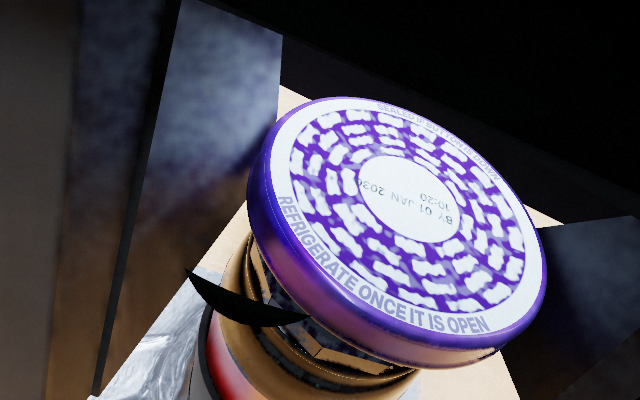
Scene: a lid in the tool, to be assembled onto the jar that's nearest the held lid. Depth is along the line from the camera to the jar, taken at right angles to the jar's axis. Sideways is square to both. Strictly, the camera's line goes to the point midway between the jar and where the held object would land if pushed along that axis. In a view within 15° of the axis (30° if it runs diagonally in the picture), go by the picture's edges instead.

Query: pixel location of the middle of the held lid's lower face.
[392, 218]
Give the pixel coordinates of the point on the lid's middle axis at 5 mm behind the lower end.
[402, 204]
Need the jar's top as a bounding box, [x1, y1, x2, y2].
[256, 165, 469, 363]
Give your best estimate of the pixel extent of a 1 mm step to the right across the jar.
3.8
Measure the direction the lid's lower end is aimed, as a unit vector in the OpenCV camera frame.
[-0.34, 0.63, 0.70]
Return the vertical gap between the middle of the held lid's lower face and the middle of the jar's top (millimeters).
18
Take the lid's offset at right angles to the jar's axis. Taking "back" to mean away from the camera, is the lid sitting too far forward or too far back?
too far forward
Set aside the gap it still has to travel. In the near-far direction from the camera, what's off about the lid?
It's too near the camera.
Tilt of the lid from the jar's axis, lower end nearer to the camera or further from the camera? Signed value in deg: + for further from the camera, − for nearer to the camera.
-4
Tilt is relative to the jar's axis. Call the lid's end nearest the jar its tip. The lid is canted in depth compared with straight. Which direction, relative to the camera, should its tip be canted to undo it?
Away from the camera
